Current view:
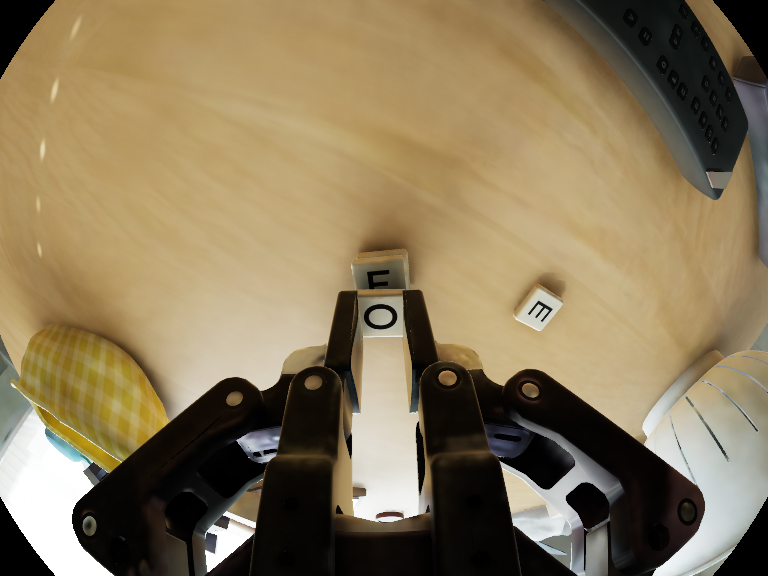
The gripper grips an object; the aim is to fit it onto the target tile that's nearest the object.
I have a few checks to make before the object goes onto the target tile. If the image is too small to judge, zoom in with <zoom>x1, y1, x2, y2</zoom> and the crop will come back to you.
<zoom>310, 220, 470, 380</zoom>
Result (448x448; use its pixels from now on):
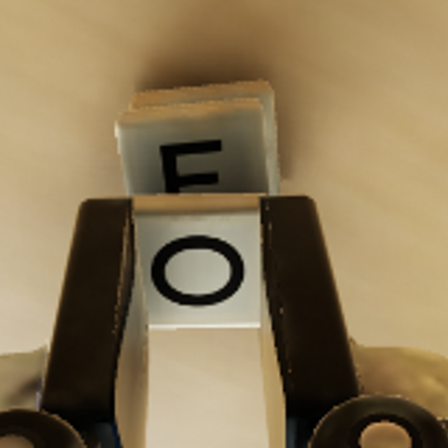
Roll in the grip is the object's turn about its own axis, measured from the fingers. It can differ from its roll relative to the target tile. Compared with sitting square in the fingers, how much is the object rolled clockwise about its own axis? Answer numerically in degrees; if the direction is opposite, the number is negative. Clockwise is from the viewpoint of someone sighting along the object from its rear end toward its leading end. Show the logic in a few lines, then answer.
Across its leading end, its midline runs from (125, 255) to (270, 253)
Square in the fingers, that would run from (125, 256) to (270, 251)
So it's rolled about 1° clockwise
=> 1
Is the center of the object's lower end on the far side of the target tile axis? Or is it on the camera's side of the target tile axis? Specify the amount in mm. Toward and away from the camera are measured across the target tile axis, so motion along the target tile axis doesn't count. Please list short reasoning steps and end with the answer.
Leading end at (198, 254), target tile at (196, 180)
Gap along the axis ≈ 4.3 mm
Pushed straight on, it lands at (197, 236)
Its miss has a component of 55.4 px away from the camera
Scale that way ≈ 6.53 px/mm
Offset = 55.4 / 6.53 = 8.5 mm
=> Far side, 8.5 mm
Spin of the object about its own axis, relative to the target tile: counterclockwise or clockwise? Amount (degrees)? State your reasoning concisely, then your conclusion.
Across its leading end, its midline runs from (125, 255) to (270, 253)
Matched to the target tile, that would run from (126, 260) to (270, 247)
So it's rolled about 5° clockwise
=> Clockwise, 5 deg
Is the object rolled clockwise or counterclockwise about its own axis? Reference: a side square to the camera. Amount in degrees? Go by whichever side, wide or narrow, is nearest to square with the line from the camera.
0 deg
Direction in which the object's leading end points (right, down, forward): [-0.02, -0.49, 0.87]
